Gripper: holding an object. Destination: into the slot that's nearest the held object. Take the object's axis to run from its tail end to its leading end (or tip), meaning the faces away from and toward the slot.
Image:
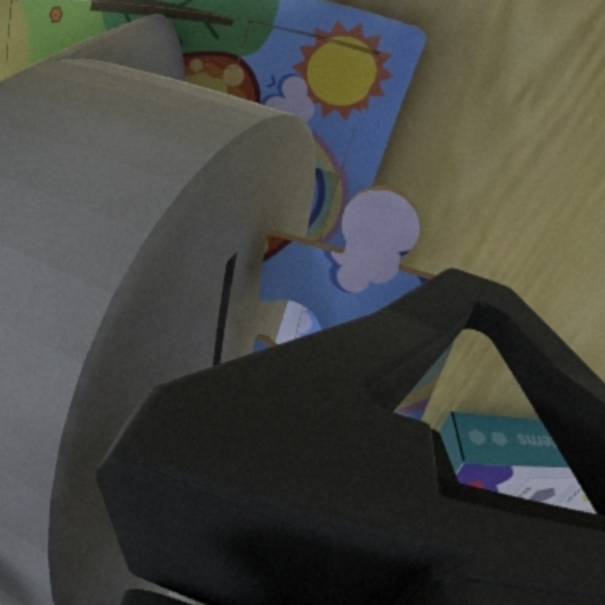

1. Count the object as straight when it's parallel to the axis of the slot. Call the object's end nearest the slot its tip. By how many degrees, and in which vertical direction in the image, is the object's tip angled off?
5° down
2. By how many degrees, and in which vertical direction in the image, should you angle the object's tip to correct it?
5° up
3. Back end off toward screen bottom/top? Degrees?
Toward screen top, 5°
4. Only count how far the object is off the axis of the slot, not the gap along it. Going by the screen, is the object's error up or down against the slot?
The error is up on the screen.
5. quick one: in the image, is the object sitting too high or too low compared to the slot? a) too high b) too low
a
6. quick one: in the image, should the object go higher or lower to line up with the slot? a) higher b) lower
b
